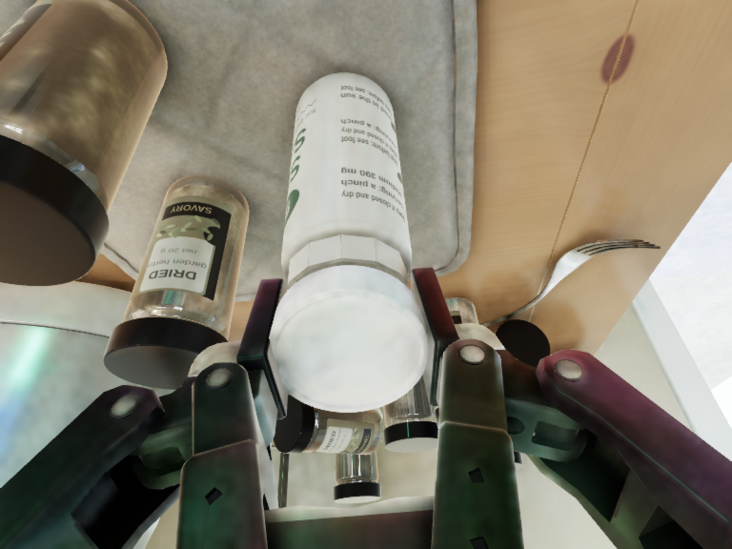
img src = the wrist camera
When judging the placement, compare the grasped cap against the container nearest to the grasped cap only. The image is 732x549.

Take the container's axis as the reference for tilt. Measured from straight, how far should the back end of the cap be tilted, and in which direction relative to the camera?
23.5°, away from the camera
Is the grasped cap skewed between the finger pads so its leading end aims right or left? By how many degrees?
Right, 0.1 degrees
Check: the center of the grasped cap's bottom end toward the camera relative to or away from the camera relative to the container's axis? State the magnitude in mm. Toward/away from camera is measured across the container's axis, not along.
Away, 0.4 mm
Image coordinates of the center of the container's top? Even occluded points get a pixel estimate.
(347, 295)
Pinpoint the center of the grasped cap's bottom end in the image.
(349, 328)
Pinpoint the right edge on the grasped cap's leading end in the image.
(423, 326)
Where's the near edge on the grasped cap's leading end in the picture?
(347, 264)
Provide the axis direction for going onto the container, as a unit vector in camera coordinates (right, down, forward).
[-0.05, -0.81, 0.58]
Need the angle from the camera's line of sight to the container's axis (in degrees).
57.2 degrees
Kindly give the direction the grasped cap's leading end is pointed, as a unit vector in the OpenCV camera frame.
[-0.05, -0.51, 0.86]
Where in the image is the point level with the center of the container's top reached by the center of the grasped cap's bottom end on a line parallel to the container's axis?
(348, 296)
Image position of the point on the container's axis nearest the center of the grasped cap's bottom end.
(348, 328)
